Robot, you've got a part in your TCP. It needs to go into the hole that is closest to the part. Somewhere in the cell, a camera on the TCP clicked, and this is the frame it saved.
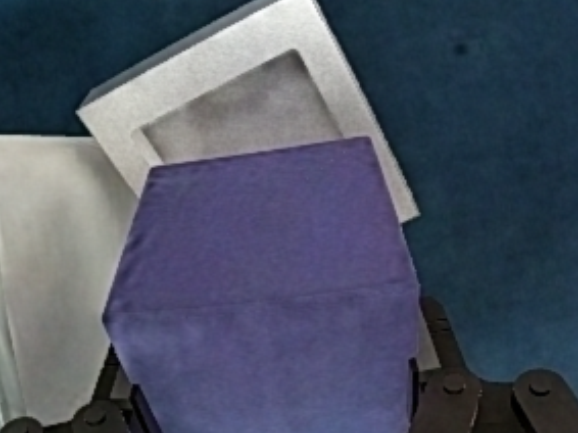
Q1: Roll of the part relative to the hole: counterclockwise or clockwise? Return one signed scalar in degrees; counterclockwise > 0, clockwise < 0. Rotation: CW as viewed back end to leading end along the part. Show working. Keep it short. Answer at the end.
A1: Across its leading end, its midline runs from [177, 251] to [377, 226]
Matched to the hole, that would run from [189, 275] to [369, 199]
So it's rolled about 19° clockwise
Answer: -19

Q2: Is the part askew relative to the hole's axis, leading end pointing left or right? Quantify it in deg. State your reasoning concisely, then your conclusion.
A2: Leading end at [276, 240]
50 mm back along its center line: [278, 350]
If it were straight, that would be at [280, 349]
The difference has a component of 1.4 px left
At about 3.7 px/mm, that's 1.4 / 3.7 = 0.4 mm
Its back end leans asin(0.4 / 50) = 0° that way
Answer: 0°

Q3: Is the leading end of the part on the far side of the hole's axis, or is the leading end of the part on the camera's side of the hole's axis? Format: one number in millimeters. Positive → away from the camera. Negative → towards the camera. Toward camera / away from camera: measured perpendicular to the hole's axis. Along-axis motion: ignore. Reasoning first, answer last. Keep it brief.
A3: Leading end at [276, 240], hole at [256, 169]
Gap along the axis ≈ 33.6 mm
Pushed straight in, it lands at [273, 189]
Its miss has a component of 20.0 px away from the camera
Scale that way ≈ 2.21 px/mm
Offset = 20.0 / 2.21 = 9.0 mm
Answer: 9.0

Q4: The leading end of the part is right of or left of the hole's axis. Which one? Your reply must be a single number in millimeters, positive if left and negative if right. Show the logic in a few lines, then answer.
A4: Leading end at [276, 240], hole at [256, 169]
Gap along the axis ≈ 33.6 mm
Pushed straight in, it lands at [273, 189]
Its miss has a component of 17.1 px right
Scale that way ≈ 2.58 px/mm
Offset = 17.1 / 2.58 = 6.6 mm
Answer: -6.6

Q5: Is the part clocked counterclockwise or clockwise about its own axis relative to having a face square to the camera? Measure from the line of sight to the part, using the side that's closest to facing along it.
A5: Counterclockwise

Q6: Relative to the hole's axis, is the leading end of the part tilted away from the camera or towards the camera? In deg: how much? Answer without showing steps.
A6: 1° towards

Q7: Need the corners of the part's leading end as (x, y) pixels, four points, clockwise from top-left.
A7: [151, 163], [370, 132], [380, 301], [199, 323]

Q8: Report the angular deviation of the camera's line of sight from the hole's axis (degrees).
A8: 30

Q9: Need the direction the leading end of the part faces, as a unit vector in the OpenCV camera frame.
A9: [0.03, -0.40, 0.92]

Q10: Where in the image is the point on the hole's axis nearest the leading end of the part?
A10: [256, 219]
